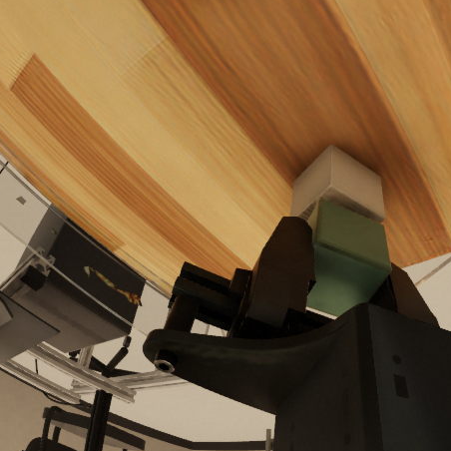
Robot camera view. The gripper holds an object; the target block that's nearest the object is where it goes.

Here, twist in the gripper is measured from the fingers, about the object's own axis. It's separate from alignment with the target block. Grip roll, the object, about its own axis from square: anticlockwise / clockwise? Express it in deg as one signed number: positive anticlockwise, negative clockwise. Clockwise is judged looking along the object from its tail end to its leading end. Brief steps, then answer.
Across its leading end, its midline runs from [304, 225] to [367, 251]
Square in the fingers, that would run from [305, 224] to [367, 251]
So it's rolled about 2° anticlockwise
=> 2
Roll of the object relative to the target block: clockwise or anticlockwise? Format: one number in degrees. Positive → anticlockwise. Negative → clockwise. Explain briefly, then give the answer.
Across its leading end, its midline runs from [304, 225] to [367, 251]
Matched to the target block, that would run from [308, 219] to [363, 256]
So it's rolled about 13° anticlockwise
=> 13
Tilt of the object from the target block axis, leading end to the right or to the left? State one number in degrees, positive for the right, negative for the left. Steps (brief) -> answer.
Leading end at [336, 238]
20 mm back along its center line: [336, 270]
If it were straight, that would be at [336, 278]
The difference has a component of 0.2 px to the left
At about 2.69 px/mm, that's 0.2 / 2.69 = 0.1 mm
Its tail end leans asin(0.1 / 20) = 0° that way
=> 0
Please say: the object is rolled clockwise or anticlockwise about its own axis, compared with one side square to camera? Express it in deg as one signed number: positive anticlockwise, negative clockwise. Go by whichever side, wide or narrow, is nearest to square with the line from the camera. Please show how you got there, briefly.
Across its leading end, its midline runs from [304, 225] to [367, 251]
Square to the camera, that would run from [301, 238] to [372, 238]
So it's rolled about 26° clockwise
=> -26
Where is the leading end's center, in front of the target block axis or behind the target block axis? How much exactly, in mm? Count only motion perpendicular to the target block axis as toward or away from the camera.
Behind, 0.4 mm
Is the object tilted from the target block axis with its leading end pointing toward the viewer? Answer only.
No
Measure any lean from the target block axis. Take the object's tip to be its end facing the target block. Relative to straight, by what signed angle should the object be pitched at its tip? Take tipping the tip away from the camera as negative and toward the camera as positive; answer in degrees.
+14°
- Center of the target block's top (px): [336, 222]
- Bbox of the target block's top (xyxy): [287, 185, 386, 253]
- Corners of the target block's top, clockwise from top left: [287, 225], [330, 185], [386, 220], [341, 253]
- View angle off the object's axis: 35°
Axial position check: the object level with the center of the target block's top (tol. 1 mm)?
No
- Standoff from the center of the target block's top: 8.5 mm
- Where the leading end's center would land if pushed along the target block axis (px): [336, 223]
